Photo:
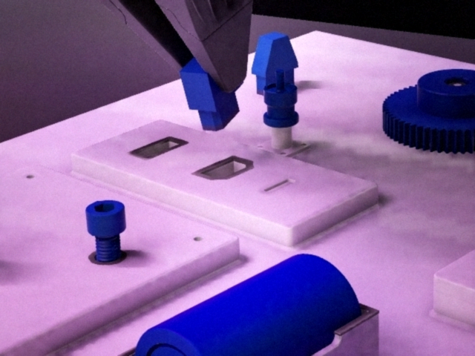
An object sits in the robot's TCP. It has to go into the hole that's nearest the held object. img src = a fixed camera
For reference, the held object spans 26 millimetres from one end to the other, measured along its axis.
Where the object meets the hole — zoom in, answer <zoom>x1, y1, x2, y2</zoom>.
<zoom>120, 40, 310, 230</zoom>
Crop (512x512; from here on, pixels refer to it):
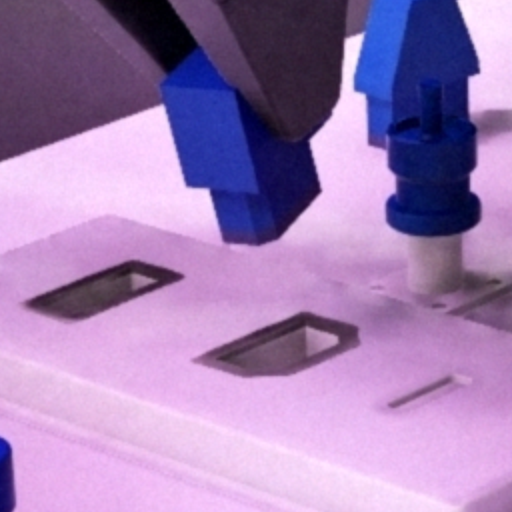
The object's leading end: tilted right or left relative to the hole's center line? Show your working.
Leading end at [276, 213]
10 mm back along its center line: [260, 152]
If it were straight, that would be at [272, 145]
The difference has a component of 12.8 px left
At about 7.23 px/mm, that's 12.8 / 7.23 = 1.8 mm
Its top leans asin(1.8 / 10) = 10° that way, so its leading end points right
Answer: Right
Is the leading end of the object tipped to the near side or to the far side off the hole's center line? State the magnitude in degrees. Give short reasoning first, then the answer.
If it were straight, the object would be seen about 70° from end-on
It's seen about 61° from end-on
Its top leans 70 - 61 = 9° to the near side, so its leading end points to the far side
Answer: 9 degrees to the far side
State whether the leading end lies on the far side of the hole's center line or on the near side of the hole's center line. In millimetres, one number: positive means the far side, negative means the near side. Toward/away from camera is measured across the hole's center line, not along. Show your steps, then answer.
Leading end at [276, 213], hole at [285, 347]
Gap along the axis ≈ 19.5 mm
Pushed straight in, it lands at [282, 342]
Its miss has a component of 4.7 px to the far side
Scale that way ≈ 2.64 px/mm
Offset = 4.7 / 2.64 = 1.8 mm
Answer: 1.8
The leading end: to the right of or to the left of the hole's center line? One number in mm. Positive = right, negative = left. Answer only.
-0.4
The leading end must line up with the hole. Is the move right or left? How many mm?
0.4 mm right
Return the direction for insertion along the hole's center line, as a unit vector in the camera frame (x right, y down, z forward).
[0.04, 0.92, 0.38]
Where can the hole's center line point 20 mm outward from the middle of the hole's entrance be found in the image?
[279, 214]
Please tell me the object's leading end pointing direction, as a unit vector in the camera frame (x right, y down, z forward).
[0.21, 0.82, 0.53]
